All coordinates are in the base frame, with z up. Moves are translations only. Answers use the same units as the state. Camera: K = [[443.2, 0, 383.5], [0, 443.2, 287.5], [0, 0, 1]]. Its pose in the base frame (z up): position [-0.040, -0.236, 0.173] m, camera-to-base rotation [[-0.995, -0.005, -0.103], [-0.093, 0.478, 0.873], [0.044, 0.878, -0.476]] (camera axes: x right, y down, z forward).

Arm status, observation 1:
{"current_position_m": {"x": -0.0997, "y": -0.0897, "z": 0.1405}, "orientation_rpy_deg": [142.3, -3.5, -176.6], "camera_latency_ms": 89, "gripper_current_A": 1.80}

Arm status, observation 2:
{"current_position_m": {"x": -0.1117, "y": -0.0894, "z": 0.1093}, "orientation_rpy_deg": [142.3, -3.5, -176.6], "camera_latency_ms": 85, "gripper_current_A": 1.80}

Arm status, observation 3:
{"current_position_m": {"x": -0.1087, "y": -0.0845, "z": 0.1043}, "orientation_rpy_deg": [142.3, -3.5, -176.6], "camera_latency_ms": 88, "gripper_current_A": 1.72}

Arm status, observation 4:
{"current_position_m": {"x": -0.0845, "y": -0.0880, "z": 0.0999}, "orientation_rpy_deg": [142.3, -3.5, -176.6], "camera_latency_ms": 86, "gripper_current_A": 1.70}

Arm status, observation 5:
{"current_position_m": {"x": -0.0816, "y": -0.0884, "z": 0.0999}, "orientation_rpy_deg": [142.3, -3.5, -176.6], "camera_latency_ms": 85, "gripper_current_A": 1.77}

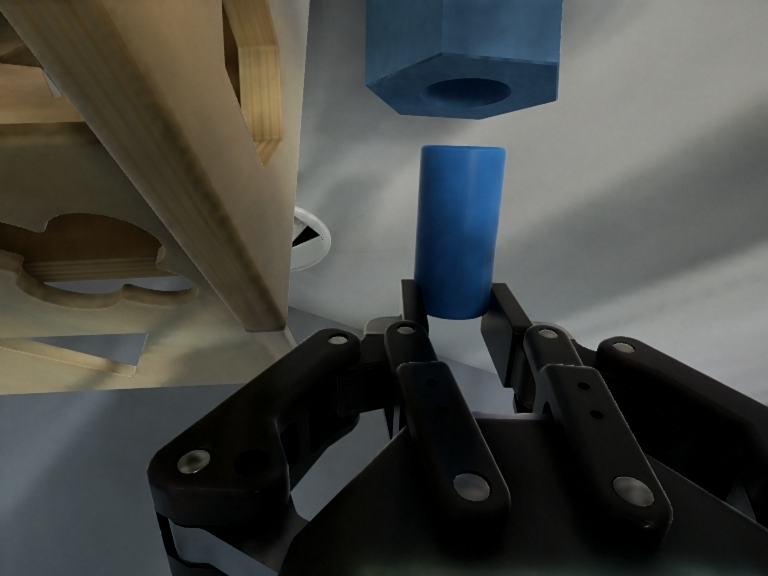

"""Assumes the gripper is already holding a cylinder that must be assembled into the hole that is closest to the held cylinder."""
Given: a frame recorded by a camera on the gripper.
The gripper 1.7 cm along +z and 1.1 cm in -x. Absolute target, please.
{"x": -0.0926, "y": -0.0884, "z": 0.1169}
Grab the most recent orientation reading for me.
[142.3, -3.5, -176.6]
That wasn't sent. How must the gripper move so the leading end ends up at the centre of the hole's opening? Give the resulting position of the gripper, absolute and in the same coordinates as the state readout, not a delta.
{"x": -0.0809, "y": -0.0992, "z": 0.0881}
